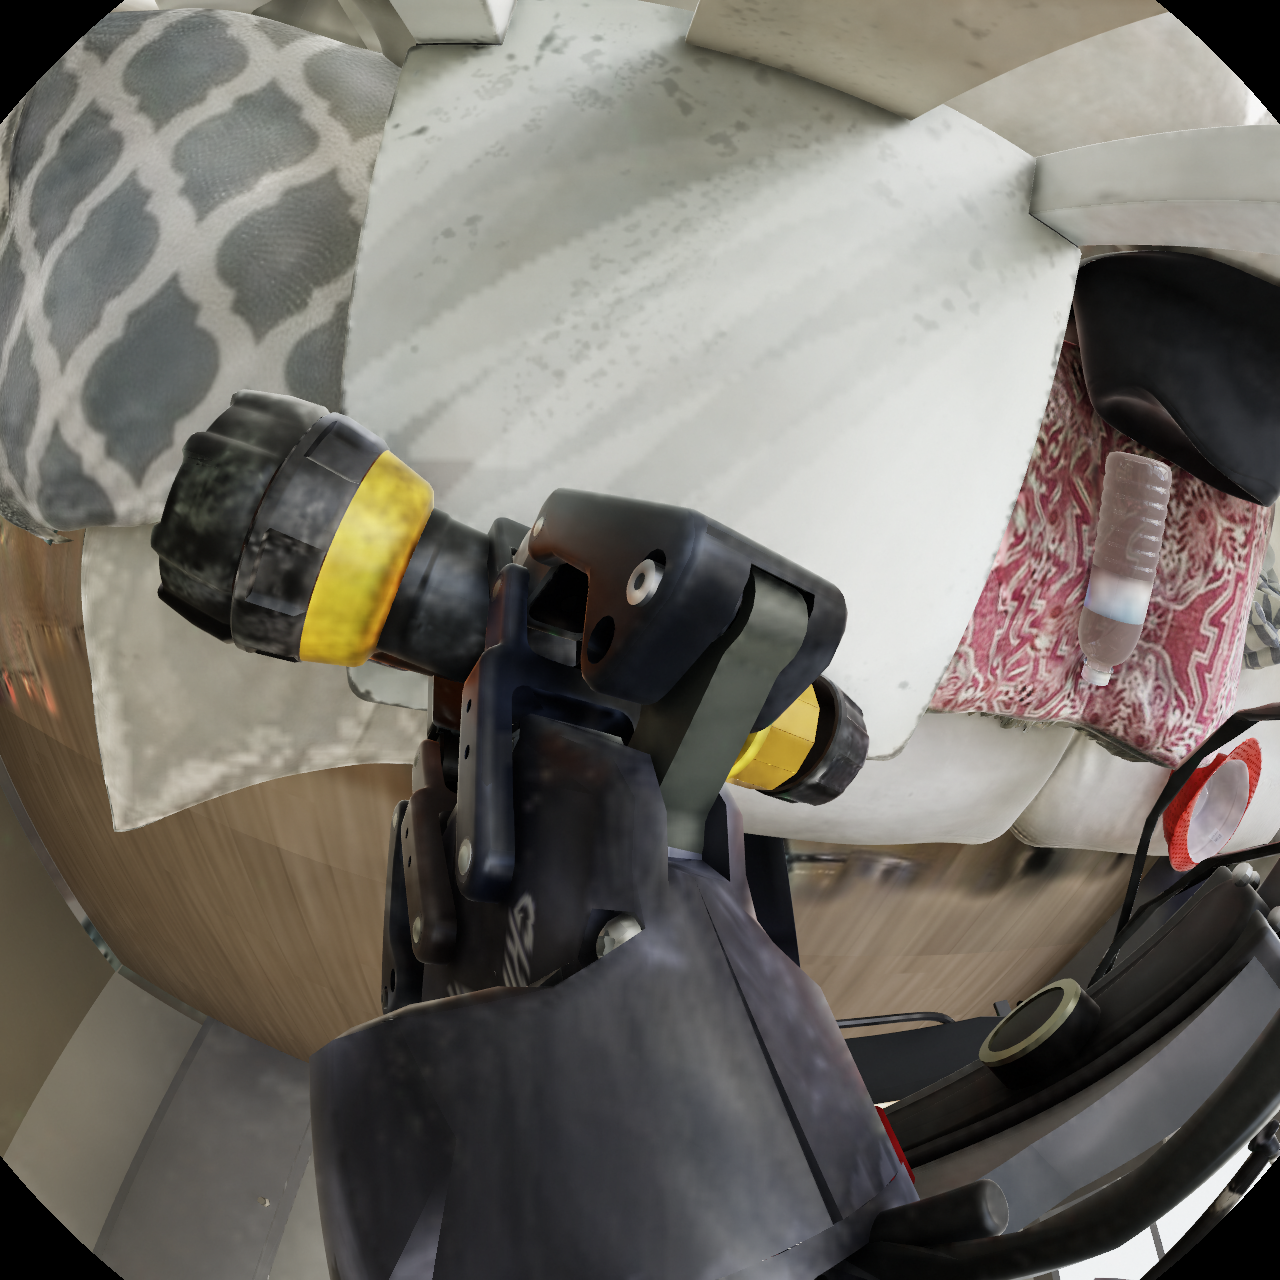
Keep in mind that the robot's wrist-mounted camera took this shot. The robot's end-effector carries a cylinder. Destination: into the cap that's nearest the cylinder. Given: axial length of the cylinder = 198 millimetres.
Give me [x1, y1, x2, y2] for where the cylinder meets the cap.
[180, 320, 950, 1090]
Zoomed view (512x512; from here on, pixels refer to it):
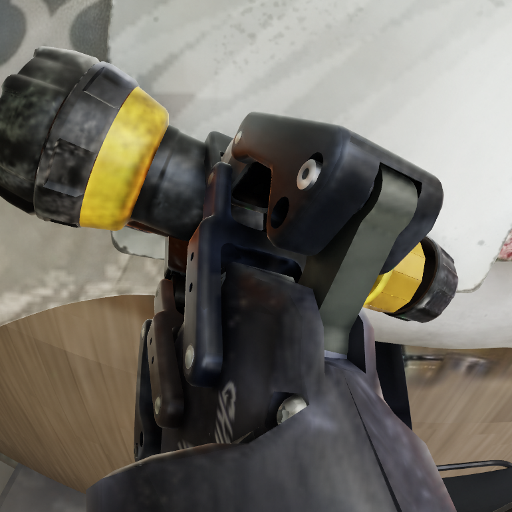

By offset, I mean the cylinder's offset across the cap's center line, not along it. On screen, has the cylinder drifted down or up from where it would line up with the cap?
Down

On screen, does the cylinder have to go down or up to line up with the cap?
Up

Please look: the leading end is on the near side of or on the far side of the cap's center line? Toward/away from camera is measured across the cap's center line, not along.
Near side

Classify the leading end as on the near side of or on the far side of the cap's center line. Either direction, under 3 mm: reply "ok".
Near side

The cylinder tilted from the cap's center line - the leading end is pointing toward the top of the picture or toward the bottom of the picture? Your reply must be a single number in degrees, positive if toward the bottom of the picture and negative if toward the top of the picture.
-7

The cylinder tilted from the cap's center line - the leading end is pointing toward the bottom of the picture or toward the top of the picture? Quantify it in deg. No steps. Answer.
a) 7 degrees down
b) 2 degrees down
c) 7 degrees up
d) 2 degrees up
c

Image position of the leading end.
(393, 272)

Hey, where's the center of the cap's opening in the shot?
(403, 273)

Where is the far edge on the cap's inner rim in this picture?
(382, 260)

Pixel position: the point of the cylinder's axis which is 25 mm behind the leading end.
(358, 258)

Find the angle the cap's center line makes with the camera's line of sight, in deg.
49

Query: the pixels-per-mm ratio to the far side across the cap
1.1

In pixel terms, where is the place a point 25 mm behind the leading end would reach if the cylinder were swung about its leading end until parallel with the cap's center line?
(361, 253)

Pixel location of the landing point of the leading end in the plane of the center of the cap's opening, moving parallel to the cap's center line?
(409, 281)
